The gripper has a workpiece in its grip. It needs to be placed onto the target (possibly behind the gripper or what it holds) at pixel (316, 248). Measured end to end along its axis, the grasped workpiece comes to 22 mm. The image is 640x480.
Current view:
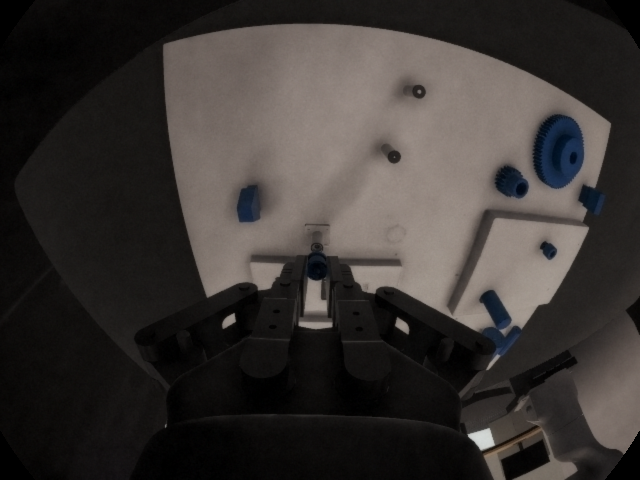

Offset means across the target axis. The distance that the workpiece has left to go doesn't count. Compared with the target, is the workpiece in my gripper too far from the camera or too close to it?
It's too far from the camera.

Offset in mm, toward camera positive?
-5.7 mm

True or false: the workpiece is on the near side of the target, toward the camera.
False

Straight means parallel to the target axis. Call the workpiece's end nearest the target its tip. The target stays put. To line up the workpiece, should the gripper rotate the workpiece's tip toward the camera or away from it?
Rotate the tip 13.7° toward the camera.

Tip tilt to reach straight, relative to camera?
13.7° toward the camera.

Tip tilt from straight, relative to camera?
13.7° away from the camera.
